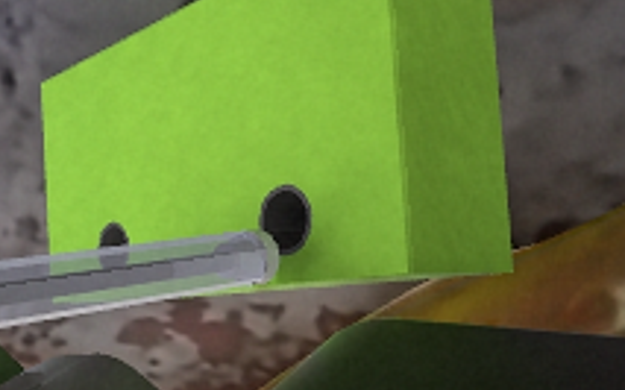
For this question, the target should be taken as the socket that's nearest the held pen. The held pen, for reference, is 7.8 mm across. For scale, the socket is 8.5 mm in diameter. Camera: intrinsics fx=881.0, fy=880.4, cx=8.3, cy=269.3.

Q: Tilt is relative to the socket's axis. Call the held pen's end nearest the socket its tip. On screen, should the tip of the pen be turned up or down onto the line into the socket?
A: down

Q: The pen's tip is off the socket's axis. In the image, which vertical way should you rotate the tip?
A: Down

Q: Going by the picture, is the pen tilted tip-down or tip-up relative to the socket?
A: tip-up

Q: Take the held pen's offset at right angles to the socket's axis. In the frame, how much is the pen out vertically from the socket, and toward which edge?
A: 5.2 mm, toward the bottom edge

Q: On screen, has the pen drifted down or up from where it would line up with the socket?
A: Down

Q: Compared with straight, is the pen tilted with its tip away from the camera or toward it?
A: It's tilted with its tip away from the camera.
